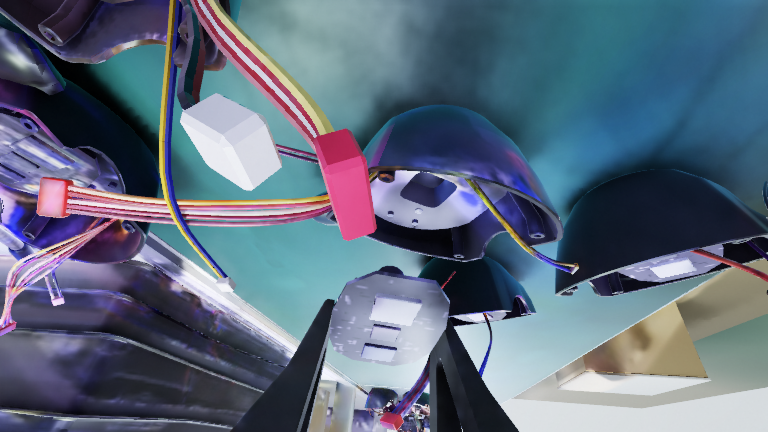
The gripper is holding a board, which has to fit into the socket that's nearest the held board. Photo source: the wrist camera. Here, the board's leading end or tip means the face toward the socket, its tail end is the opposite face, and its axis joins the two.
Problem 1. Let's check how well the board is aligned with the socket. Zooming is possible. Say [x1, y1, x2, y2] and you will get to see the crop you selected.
[280, 110, 540, 370]
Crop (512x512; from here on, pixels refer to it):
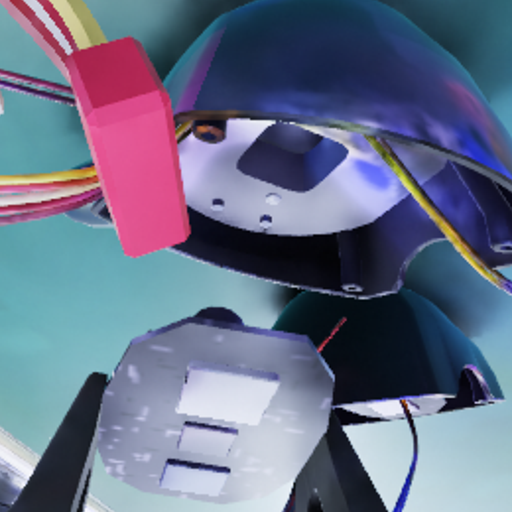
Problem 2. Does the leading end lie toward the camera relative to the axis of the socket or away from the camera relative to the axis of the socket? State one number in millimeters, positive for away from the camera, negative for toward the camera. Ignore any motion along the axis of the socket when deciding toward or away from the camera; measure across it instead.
+11
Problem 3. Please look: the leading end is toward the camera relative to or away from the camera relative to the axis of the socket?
Away
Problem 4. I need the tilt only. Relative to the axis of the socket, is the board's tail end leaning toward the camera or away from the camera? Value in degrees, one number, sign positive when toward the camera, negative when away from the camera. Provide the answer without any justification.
+12
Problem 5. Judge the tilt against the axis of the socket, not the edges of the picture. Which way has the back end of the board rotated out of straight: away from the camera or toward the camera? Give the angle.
Toward the camera, 12°
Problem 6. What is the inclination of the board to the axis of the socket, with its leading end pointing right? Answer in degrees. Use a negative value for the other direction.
-1
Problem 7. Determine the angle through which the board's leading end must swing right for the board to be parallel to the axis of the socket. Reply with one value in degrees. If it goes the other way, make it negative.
+1
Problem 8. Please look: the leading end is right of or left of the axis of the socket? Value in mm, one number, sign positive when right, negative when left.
-15
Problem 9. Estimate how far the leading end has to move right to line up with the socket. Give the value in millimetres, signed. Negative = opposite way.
+15
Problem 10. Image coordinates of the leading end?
x=217, y=320
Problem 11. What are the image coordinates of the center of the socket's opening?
x=291, y=159
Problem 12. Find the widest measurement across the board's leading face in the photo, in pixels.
56 px
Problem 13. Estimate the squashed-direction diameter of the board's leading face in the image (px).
33 px
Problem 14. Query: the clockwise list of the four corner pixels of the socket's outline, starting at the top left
x=274, y=116, x=357, y=149, x=305, y=196, x=229, y=169
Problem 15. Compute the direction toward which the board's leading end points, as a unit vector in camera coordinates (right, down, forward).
[0.07, -0.69, 0.72]
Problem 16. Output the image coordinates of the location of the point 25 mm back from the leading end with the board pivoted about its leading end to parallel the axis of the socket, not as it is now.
x=207, y=440
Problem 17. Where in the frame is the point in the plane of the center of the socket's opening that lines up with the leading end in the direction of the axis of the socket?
x=227, y=186
